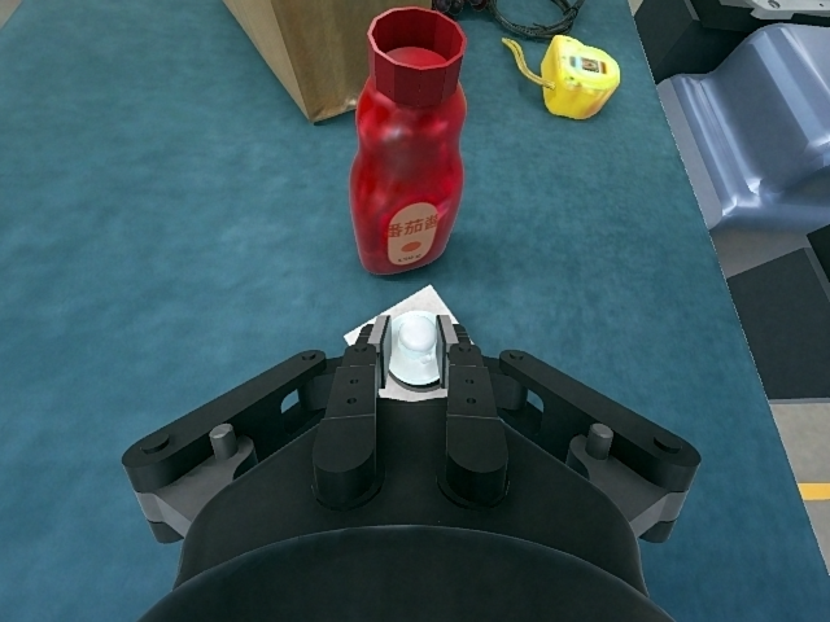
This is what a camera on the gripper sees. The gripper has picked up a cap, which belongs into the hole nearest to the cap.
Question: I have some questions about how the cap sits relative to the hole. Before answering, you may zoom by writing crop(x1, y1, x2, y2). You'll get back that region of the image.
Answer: crop(320, 280, 480, 440)
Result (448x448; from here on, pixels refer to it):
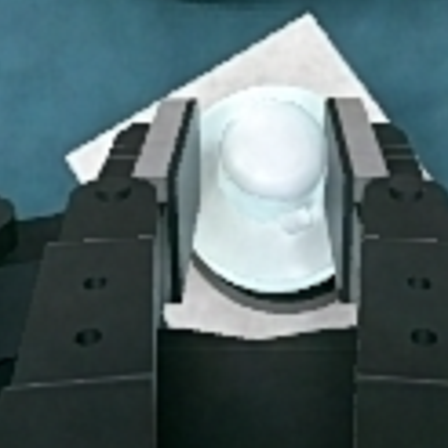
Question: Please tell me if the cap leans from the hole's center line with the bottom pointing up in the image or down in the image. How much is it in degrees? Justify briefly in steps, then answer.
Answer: Bottom at [275, 196]
30 mm back along its center line: [273, 154]
If it were straight, that would be at [290, 164]
The difference has a component of 9.3 px up in the image
At about 5.2 px/mm, that's 9.3 / 5.2 = 1.8 mm
Its tail end leans asin(1.8 / 30) = 3° that way, so its bottom points down in the image
Final answer: 3° down
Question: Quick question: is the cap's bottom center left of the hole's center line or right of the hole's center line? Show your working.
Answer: Bottom at [275, 196], hole at [284, 203]
Gap along the axis ≈ 4.3 mm
Pushed straight in, it lands at [274, 200]
Its miss has a component of 10.0 px left
Scale that way ≈ 4.44 px/mm
Offset = 10.0 / 4.44 = 2.3 mm
Final answer: Left
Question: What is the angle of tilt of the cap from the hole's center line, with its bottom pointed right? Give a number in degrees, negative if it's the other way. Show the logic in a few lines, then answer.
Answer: Bottom at [275, 196]
30 mm back along its center line: [273, 154]
If it were straight, that would be at [290, 164]
The difference has a component of 16.6 px left
At about 5.36 px/mm, that's 16.6 / 5.36 = 3.1 mm
Its tail end leans asin(3.1 / 30) = 6° that way, so its bottom points right
Final answer: 6
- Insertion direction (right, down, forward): [-0.08, 0.33, 0.94]
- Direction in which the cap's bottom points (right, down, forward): [0.03, 0.38, 0.92]
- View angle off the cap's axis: 15°
